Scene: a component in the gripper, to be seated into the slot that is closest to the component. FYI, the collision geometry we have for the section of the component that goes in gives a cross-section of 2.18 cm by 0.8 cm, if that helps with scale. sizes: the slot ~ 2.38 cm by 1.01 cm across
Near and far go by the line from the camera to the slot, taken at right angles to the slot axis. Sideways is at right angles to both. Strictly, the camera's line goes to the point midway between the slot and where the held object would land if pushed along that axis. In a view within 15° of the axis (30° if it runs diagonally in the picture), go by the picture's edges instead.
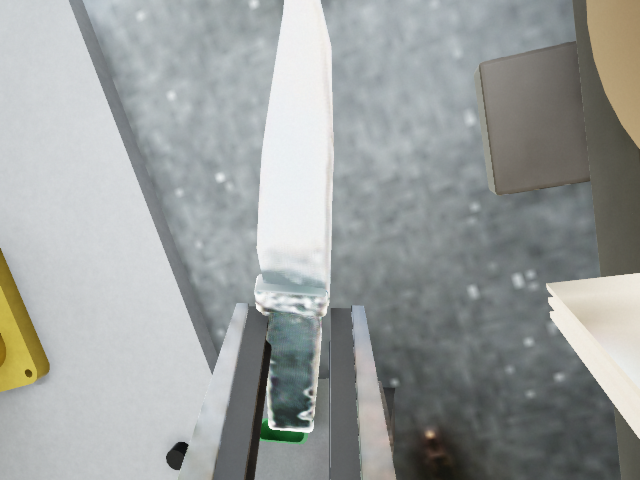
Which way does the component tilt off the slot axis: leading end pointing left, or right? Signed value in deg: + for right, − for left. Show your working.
Leading end at (291, 424)
50 mm back along its center line: (291, 368)
If it were straight, that would be at (261, 371)
The difference has a component of 27.2 px right
At about 2.49 px/mm, that's 27.2 / 2.49 = 10.9 mm
Its rear end leans asin(10.9 / 50) = 13° that way, so its leading end points left
So: -13
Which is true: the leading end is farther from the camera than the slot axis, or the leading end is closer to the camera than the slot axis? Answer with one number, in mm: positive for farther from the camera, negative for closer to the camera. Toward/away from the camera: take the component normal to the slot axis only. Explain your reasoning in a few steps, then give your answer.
Leading end at (291, 424), slot at (282, 431)
Gap along the axis ≈ 12.2 mm
Pushed straight in, it lands at (297, 435)
Its miss has a component of 12.6 px closer to the camera
Scale that way ≈ 1.83 px/mm
Offset = 12.6 / 1.83 = 6.9 mm
So: -6.9
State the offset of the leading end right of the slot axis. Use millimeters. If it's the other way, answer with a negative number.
+5.3
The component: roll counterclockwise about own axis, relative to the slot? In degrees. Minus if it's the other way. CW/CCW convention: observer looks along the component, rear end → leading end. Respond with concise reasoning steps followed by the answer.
Across its leading end, its midline runs from (269, 423) to (313, 426)
Matched to the slot, that would run from (270, 420) to (312, 429)
So it's rolled about 6° counterclockwise
So: +6
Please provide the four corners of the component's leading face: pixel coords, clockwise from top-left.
(271, 415), (313, 419), (312, 434), (268, 430)
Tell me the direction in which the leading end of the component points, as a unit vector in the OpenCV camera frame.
[-0.04, 0.73, 0.68]
